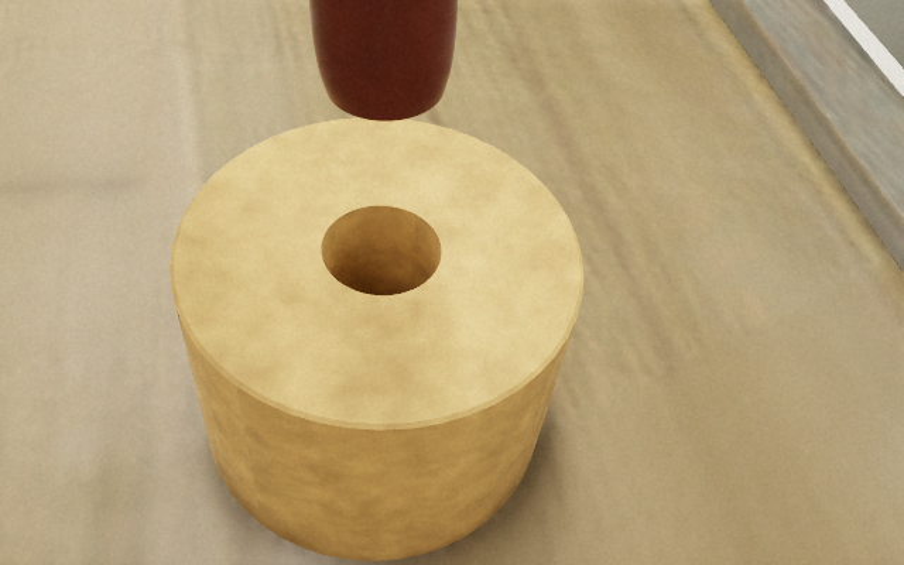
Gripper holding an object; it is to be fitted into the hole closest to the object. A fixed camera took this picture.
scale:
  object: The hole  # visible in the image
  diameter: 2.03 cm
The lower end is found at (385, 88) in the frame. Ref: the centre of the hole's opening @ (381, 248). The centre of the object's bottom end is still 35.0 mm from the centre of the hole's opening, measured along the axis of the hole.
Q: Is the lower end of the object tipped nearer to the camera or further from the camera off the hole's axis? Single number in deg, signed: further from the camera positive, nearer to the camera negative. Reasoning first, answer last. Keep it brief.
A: If it were straight, the object would be seen about 52° from end-on
It's seen about 57° from end-on
Its back end leans 57 - 52 = 5° further from the camera, so its lower end points nearer to the camera
=> -5
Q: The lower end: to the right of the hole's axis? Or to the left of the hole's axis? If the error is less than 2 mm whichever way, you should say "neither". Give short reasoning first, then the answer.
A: Lower end at (385, 88), hole at (381, 248)
Gap along the axis ≈ 35.0 mm
Pushed straight in, it lands at (379, 256)
Its miss has a component of 2.3 px to the left
Scale that way ≈ 5.94 px/mm
Offset = 2.3 / 5.94 = 0.4 mm
=> neither
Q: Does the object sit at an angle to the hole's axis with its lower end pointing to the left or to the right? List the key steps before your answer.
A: Lower end at (385, 88)
10 mm back along its center line: (384, 23)
If it were straight, that would be at (387, 26)
The difference has a component of 3.7 px to the left
At about 7.75 px/mm, that's 3.7 / 7.75 = 0.5 mm
Its back end leans asin(0.5 / 10) = 3° that way, so its lower end points to the right
=> Right
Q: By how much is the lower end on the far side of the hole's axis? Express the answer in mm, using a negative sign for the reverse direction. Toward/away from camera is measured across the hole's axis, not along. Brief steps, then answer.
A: Lower end at (385, 88), hole at (381, 248)
Gap along the axis ≈ 35.0 mm
Pushed straight in, it lands at (379, 256)
Its miss has a component of 7.4 px nearer to the camera
Scale that way ≈ 4.44 px/mm
Offset = 7.4 / 4.44 = 1.7 mm
=> -1.7
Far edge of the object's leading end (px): (387, 56)
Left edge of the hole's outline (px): (321, 246)
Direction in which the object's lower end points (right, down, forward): [-0.04, 0.70, 0.72]
